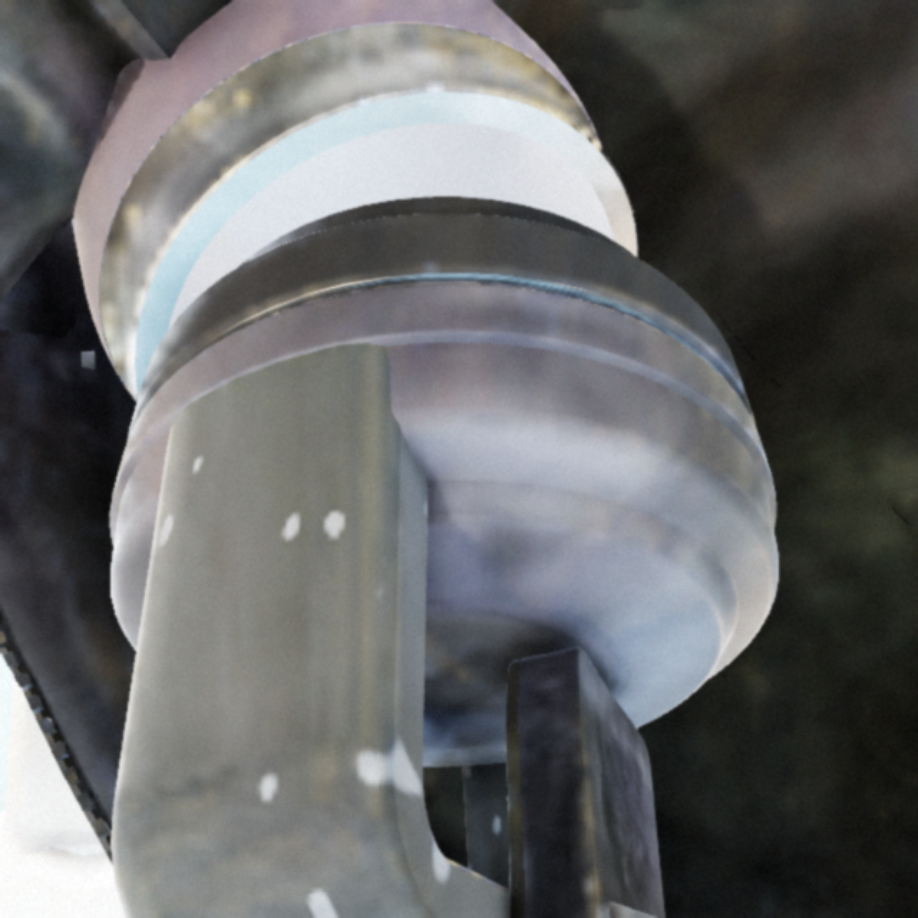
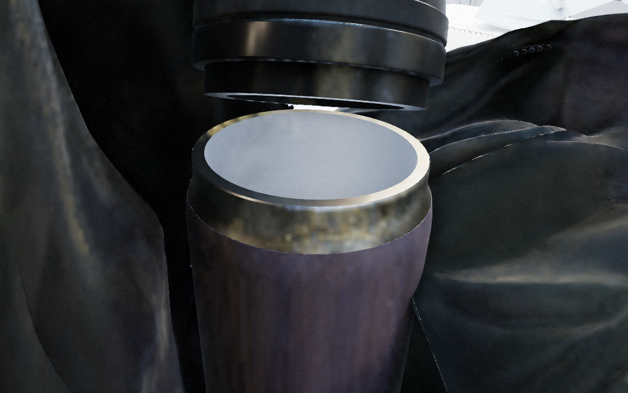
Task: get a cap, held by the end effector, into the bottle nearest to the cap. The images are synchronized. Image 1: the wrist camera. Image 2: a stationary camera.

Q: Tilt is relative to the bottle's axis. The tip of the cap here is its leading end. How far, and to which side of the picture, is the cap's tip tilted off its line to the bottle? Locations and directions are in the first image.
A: 19.8° to the right
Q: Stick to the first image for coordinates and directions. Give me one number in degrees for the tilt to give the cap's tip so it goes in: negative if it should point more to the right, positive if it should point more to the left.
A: +19.8°
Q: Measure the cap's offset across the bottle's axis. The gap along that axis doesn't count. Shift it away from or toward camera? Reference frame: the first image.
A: Away
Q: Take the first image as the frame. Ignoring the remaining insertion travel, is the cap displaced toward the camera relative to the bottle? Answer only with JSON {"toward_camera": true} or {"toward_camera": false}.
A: {"toward_camera": true}
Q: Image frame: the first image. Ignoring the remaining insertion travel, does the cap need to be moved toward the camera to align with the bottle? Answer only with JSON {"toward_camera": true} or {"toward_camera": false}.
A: {"toward_camera": false}
